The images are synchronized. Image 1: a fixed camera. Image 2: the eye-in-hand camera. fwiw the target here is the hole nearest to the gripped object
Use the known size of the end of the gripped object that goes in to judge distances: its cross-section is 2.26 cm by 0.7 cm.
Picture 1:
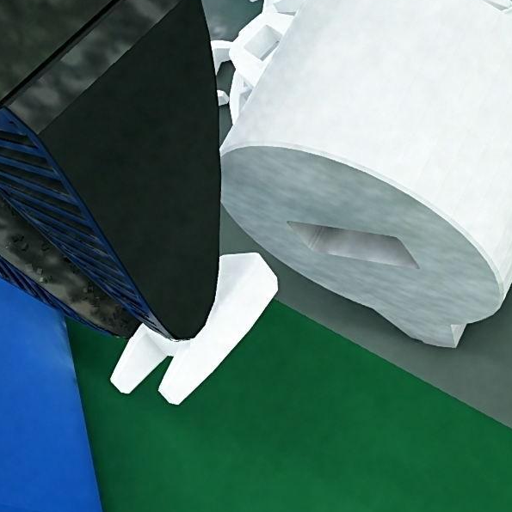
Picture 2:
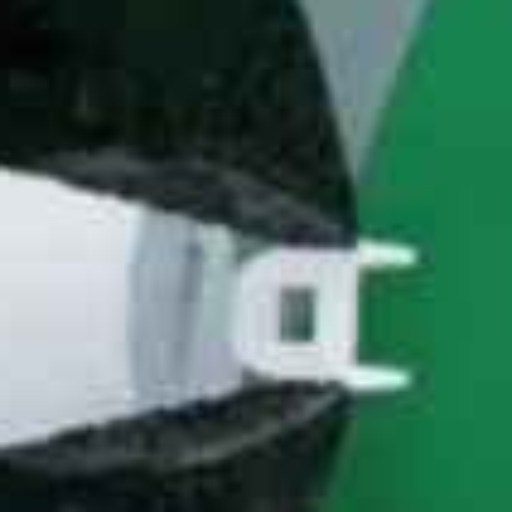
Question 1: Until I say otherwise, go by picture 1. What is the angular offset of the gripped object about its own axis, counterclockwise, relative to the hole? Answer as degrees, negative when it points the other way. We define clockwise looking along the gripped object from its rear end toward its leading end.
+18
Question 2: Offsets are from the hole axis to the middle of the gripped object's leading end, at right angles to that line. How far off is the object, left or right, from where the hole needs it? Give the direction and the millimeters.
14.4 mm left
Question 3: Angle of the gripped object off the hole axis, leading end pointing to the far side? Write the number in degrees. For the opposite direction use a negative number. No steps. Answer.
+8
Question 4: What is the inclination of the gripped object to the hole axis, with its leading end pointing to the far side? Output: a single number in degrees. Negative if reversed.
+8
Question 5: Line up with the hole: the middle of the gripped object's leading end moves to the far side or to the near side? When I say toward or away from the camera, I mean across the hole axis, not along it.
Far side
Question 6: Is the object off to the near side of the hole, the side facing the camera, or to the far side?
near
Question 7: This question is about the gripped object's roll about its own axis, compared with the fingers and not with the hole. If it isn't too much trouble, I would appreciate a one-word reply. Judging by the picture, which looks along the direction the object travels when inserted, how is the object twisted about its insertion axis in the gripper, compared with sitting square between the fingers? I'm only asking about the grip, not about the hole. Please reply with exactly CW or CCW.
CW
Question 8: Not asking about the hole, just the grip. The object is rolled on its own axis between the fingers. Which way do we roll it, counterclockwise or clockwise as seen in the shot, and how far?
Counterclockwise, 2°
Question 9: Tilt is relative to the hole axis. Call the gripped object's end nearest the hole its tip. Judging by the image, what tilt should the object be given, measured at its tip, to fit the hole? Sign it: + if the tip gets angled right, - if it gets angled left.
-14°
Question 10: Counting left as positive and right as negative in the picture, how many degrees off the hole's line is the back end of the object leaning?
14°
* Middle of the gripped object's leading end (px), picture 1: [251, 266]
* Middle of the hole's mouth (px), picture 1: [351, 244]
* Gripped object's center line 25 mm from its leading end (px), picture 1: [156, 365]
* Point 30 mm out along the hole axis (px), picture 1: [281, 382]
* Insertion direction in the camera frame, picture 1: [0.44, -0.87, 0.22]
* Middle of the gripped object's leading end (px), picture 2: [242, 313]
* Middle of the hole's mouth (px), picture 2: [186, 308]
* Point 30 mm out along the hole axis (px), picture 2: [346, 313]
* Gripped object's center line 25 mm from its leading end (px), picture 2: [375, 316]
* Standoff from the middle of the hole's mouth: 15.4 mm
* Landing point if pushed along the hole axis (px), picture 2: [156, 310]
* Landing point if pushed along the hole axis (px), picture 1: [289, 195]
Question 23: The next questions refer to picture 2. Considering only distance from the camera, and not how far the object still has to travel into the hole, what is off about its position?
It is too close to the camera
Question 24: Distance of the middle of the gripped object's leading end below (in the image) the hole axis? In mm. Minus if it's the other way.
+0.5
